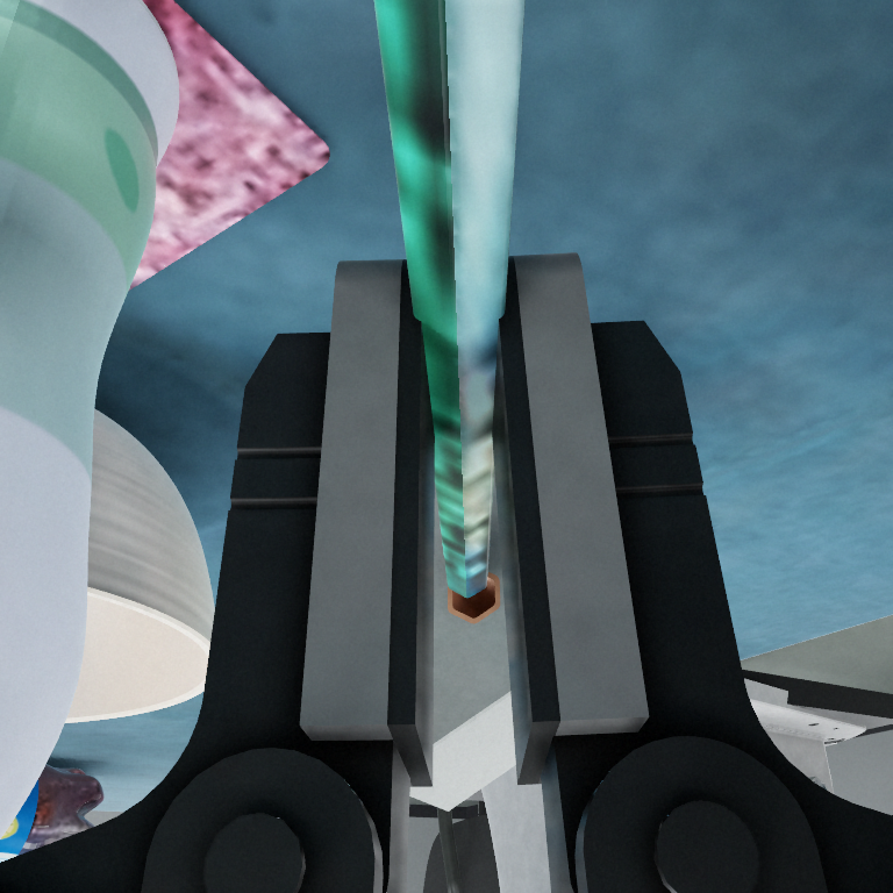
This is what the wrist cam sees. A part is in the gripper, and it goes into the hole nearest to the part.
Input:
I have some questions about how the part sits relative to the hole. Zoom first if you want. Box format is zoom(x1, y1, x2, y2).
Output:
zoom(360, 500, 510, 650)
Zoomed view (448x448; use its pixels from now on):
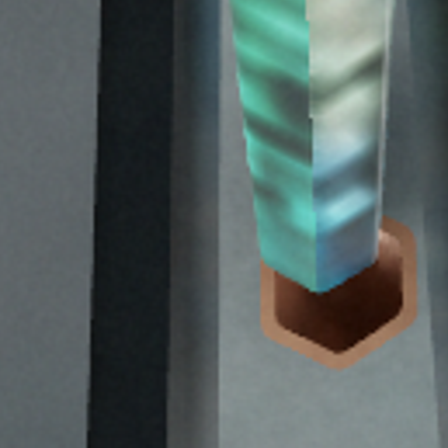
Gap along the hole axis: 3.4 mm
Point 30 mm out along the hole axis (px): [180, 84]

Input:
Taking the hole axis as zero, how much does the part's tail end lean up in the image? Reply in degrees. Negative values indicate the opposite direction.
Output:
-7

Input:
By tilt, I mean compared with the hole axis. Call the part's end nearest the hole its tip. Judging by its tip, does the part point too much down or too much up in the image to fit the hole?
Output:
up
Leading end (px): [319, 229]
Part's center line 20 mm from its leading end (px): [316, 139]
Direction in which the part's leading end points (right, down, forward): [0.03, 0.37, 0.93]
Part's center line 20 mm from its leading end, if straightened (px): [216, 97]

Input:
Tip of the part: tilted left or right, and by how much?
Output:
Left by 15°

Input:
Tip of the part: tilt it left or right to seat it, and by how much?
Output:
Right by 15°

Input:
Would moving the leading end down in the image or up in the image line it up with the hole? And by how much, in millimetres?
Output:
2.0 mm down

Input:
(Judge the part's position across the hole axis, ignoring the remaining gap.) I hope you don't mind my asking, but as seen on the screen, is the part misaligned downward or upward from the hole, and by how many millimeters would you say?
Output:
Upward, 2.0 mm
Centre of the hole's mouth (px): [337, 281]
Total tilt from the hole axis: 16°
